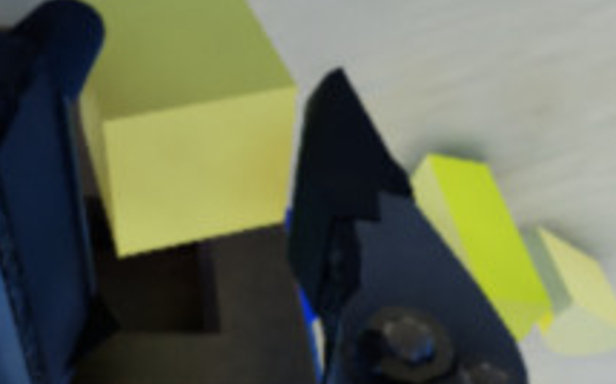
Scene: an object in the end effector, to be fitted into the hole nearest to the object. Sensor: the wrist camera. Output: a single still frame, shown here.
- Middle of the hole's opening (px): [139, 259]
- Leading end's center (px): [177, 170]
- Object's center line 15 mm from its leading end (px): [175, 104]
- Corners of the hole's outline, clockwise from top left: [68, 195], [206, 199], [221, 334], [60, 332]
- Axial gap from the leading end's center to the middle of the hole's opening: 24.2 mm
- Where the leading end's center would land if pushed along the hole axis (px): [164, 259]
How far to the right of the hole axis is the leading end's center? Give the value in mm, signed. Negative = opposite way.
4.7
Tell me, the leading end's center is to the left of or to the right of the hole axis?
Right
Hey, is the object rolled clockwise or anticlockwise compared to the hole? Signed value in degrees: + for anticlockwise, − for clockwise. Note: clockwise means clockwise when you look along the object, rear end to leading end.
12
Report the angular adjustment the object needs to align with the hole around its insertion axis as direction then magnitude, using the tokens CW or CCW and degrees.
CW 12
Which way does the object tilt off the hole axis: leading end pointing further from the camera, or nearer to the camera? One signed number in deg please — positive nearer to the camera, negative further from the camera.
-1
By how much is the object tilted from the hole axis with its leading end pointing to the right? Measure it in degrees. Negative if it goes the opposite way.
7
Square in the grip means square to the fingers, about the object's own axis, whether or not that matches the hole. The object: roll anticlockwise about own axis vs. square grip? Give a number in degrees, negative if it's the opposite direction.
17
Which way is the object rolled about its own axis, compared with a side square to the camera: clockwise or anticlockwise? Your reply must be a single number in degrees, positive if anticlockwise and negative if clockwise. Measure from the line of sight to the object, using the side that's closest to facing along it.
14
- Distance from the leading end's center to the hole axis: 4.7 mm
